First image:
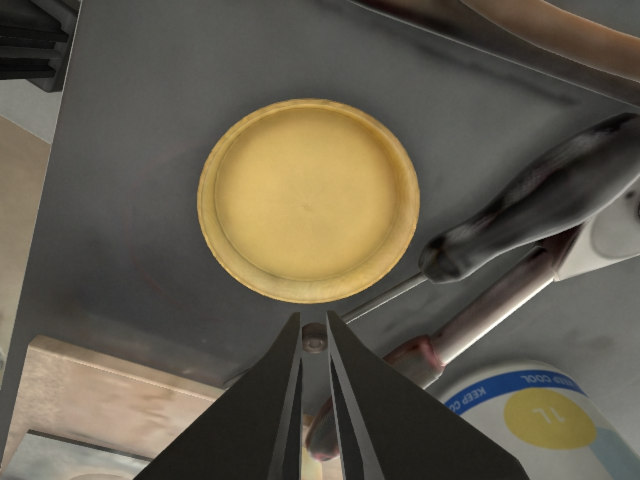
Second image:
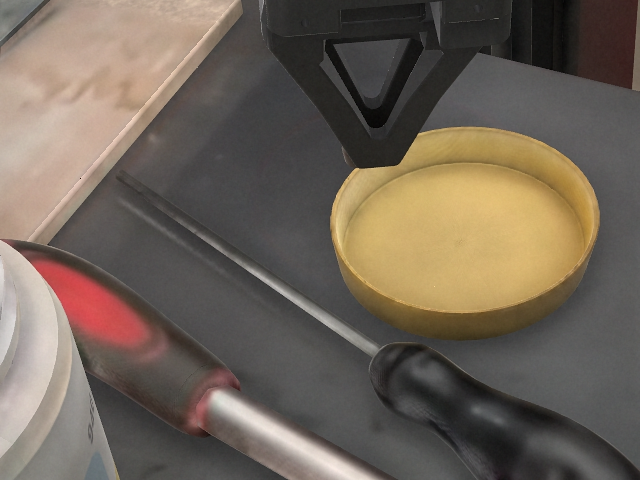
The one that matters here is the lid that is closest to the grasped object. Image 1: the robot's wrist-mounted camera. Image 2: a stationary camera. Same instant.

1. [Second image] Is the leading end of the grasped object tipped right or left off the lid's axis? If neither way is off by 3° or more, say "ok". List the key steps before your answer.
Leading end at (362, 157)
10 mm back along its center line: (356, 135)
If it were straight, that would be at (360, 134)
The difference has a component of 4.2 px left
At about 3.08 px/mm, that's 4.2 / 3.08 = 1.4 mm
Its tail end leans asin(1.4 / 10) = 8° that way, so its leading end points right
Answer: Right

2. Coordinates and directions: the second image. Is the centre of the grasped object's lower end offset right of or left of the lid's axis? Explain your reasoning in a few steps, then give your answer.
Leading end at (362, 157), lid at (463, 214)
Gap along the axis ≈ 31.3 mm
Pushed straight in, it lands at (369, 224)
Its miss has a component of 94.5 px left
Scale that way ≈ 2.91 px/mm
Offset = 94.5 / 2.91 = 32.5 mm
Answer: Left

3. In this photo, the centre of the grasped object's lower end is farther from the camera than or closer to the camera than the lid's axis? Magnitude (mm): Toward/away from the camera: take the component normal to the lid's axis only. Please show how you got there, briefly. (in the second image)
The second image: leading end at (362, 157), lid at (463, 214)
The first image: leading end at (314, 331), lid at (310, 219)
Let g be the gap along the axis, d the offset away from the second image's camera, and s the offset to the right in the second image
s ≈ -32.4 mm
In the second image it looks 19.9 mm out along the axis: 0.72 g + 0.7 d + 0.03 s = 19.9
In the first image it looks -1.1 mm across the axis (right is positive): -1.0 d + 0.1 s = -1.1
Solving: g = 31.1 mm, d = -2.1 mm
Answer: 2.1 mm closer
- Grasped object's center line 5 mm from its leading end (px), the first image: (315, 342)
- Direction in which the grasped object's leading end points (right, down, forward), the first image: [-0.06, -0.60, 0.80]
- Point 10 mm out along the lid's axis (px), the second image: (462, 192)
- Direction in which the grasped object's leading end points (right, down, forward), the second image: [0.23, 0.68, 0.70]
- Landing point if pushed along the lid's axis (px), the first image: (312, 281)

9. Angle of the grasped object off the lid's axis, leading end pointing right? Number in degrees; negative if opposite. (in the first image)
0

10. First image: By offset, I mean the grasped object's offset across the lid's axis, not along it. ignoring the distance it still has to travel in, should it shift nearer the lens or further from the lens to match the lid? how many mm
nearer the lens, 32.5 mm

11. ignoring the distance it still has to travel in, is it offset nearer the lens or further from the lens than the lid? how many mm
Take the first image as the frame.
further from the lens, 32.5 mm
